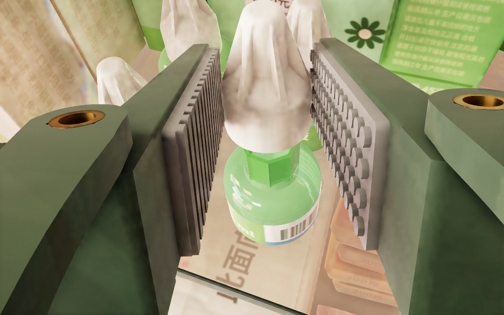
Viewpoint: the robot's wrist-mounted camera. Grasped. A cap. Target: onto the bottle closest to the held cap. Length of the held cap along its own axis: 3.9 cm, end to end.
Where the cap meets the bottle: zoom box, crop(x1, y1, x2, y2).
crop(150, 0, 410, 260)
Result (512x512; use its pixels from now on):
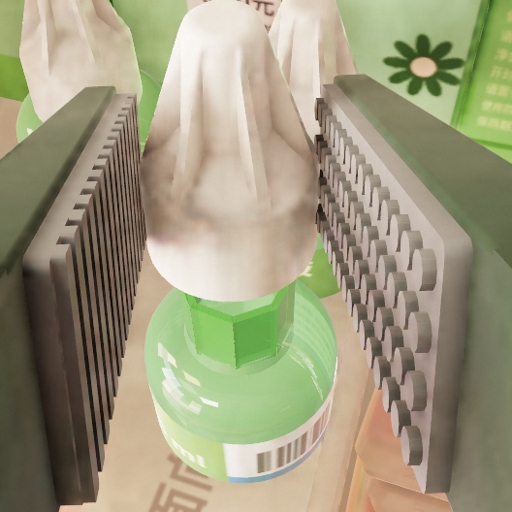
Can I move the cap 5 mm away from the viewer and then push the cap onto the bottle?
Not yet. Tilt the cap's upper end 5 degrees toward the viewer, pivoting on its lower end. Then make that move, and slide it straight on.
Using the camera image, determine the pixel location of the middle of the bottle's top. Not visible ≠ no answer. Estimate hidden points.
(235, 272)
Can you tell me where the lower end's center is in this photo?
(231, 236)
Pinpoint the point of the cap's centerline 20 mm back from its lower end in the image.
(227, 139)
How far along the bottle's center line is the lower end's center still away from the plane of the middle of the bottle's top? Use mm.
17 mm
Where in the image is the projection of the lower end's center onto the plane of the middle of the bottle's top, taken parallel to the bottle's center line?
(235, 297)
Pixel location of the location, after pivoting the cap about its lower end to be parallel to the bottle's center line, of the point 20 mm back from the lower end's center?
(226, 147)
